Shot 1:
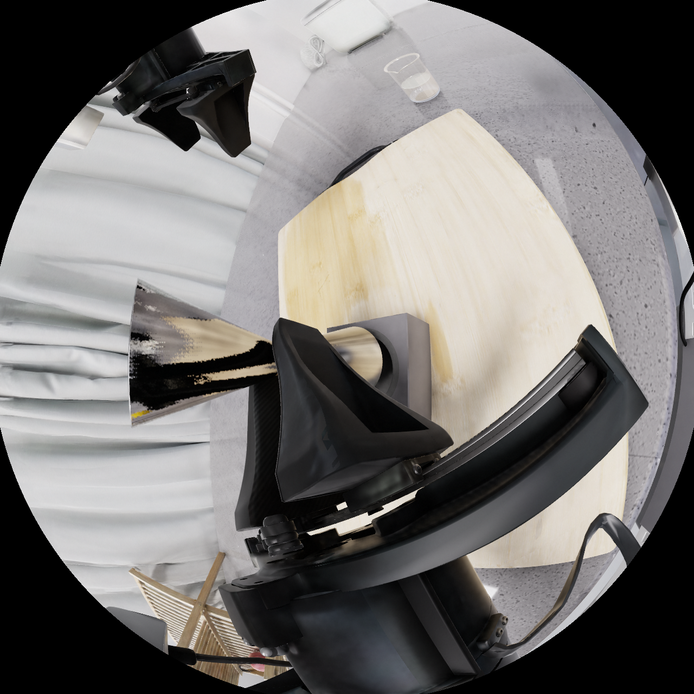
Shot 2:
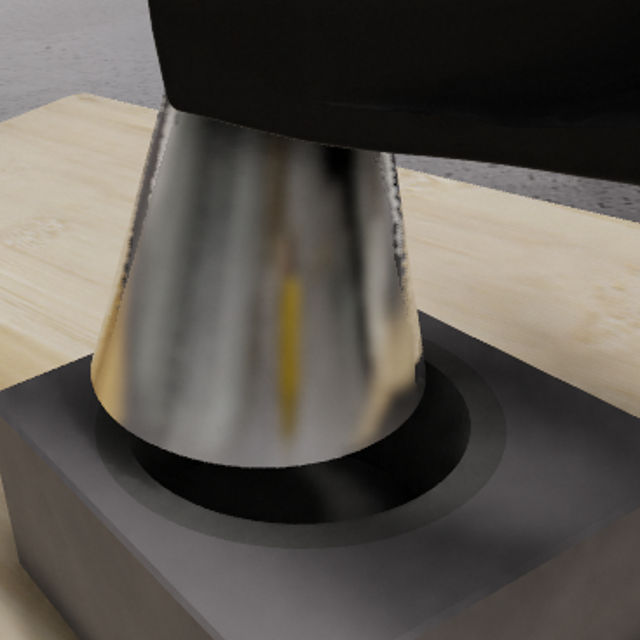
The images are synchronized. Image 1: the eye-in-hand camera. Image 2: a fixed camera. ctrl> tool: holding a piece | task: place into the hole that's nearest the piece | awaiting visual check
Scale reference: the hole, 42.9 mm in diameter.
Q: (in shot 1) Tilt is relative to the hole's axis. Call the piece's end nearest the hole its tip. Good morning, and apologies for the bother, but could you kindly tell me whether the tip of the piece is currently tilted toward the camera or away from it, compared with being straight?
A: Away

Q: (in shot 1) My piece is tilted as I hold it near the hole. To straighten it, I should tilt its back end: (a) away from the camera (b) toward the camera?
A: a

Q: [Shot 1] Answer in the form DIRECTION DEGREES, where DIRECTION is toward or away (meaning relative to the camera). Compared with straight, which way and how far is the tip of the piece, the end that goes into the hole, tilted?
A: away 1.6

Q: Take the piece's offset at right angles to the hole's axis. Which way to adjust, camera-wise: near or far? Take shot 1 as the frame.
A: Near.

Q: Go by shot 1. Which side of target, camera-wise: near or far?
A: Far.

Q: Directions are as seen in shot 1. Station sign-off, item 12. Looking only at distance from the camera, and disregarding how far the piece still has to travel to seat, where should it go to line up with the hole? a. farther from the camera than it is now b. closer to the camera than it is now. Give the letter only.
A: b

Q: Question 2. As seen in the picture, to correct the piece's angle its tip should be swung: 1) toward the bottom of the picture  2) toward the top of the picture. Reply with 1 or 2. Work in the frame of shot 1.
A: 1

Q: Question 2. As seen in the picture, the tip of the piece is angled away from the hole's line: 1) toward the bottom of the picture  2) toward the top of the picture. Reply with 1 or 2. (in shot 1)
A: 2

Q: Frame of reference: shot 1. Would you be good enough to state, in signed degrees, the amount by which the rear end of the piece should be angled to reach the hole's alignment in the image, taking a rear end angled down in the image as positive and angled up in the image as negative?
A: -2.6°

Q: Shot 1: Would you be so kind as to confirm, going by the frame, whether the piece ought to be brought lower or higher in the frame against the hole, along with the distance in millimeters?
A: Lower, 4.6 mm
